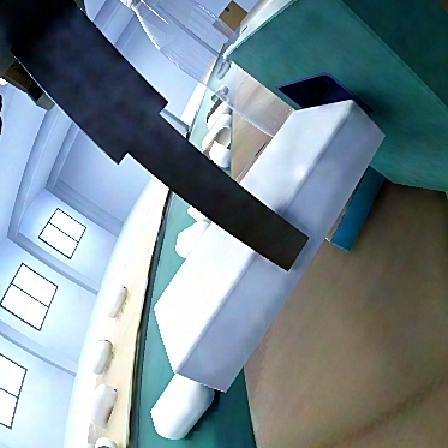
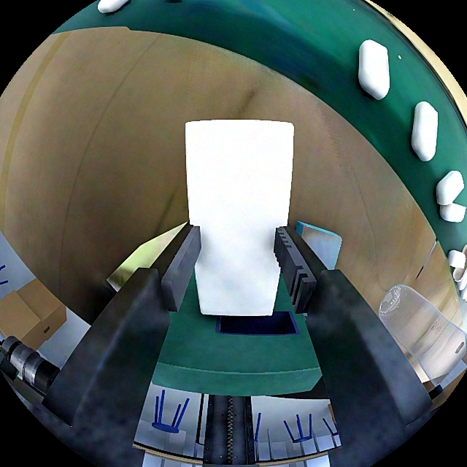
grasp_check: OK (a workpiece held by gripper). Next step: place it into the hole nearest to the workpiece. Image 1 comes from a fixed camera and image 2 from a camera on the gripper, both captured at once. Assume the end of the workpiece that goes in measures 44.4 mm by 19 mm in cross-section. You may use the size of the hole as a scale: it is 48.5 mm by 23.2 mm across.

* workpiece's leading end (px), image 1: (335, 120)
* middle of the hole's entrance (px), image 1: (318, 98)
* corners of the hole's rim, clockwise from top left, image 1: (277, 88), (326, 74), (369, 110), (312, 115)
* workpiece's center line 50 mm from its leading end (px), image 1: (264, 225)
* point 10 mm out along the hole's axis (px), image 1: (306, 117)
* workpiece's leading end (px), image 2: (236, 306)
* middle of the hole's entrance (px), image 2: (257, 321)
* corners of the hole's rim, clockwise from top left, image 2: (221, 309), (288, 311), (296, 333), (219, 332)
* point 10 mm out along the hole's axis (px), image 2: (259, 310)
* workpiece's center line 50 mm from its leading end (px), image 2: (237, 235)
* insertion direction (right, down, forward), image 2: [-0.08, 0.96, 0.26]
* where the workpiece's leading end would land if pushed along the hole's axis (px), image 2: (235, 315)
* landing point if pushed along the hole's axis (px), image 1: (344, 103)

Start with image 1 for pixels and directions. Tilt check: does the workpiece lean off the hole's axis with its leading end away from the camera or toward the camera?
away

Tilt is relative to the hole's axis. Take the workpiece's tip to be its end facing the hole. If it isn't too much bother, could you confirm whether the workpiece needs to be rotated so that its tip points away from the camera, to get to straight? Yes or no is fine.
No

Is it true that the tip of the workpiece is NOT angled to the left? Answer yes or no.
yes

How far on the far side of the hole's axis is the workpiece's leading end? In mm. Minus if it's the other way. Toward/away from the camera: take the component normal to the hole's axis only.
-11

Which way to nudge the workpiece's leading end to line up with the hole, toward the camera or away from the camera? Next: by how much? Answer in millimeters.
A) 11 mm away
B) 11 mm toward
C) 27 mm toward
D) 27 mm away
A

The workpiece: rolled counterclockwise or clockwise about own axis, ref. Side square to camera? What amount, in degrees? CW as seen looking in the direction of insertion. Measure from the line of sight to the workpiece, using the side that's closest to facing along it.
clockwise, 25°

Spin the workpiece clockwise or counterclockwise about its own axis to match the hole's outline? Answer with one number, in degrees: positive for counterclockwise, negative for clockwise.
+1

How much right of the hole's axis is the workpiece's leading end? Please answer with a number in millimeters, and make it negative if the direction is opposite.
+11

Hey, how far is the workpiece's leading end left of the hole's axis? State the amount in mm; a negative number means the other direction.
-11

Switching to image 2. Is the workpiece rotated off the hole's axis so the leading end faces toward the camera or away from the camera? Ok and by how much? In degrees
away, 8°

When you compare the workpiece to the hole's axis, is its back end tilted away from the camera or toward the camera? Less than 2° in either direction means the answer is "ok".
toward
